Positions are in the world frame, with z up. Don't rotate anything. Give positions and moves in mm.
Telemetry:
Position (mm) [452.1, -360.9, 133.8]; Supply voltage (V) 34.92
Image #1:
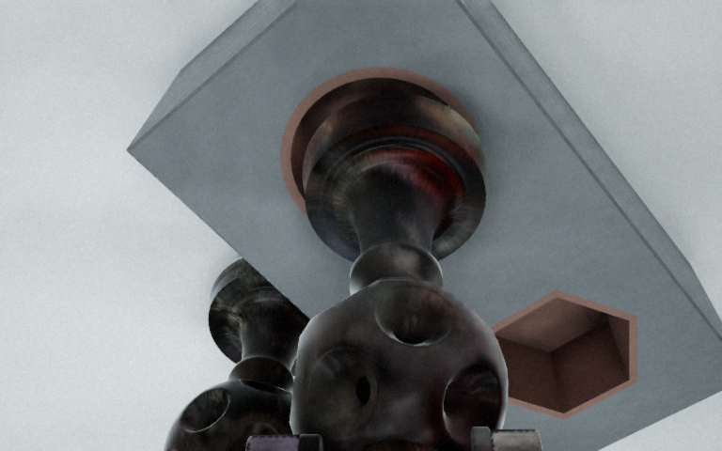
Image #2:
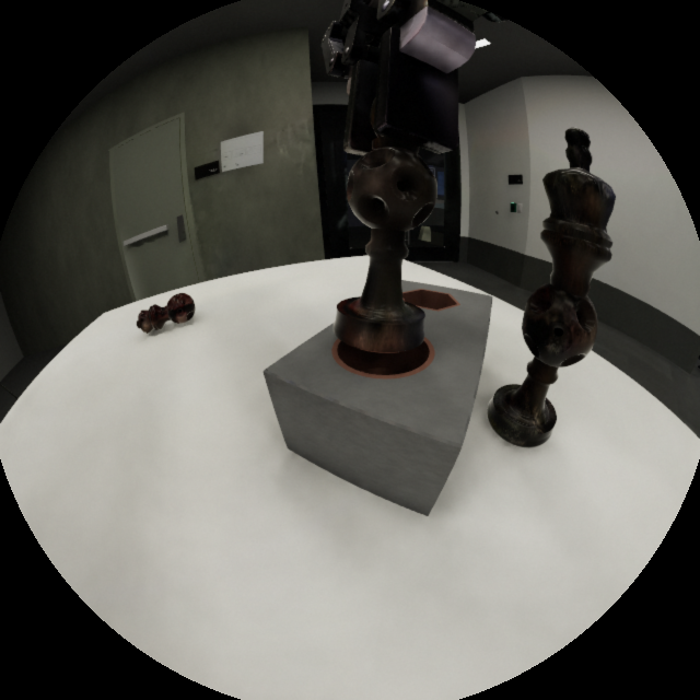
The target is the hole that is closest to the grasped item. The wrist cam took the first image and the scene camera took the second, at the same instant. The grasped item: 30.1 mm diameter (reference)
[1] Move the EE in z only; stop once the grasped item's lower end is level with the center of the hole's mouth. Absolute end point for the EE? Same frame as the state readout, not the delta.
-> [452.1, -360.9, 129.6]
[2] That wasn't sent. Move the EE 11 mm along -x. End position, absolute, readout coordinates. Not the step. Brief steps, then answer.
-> Now at [452.1, -360.9, 133.8]
Move by [-11.0, 0.0, 0.0]
x: 452.1 - 11.0 = 441.1
y: -360.9 + 0.0 = -360.9
z: 133.8 + 0.0 = 133.8
So: [441.1, -360.9, 133.8]
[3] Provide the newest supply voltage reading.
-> 34.92 V
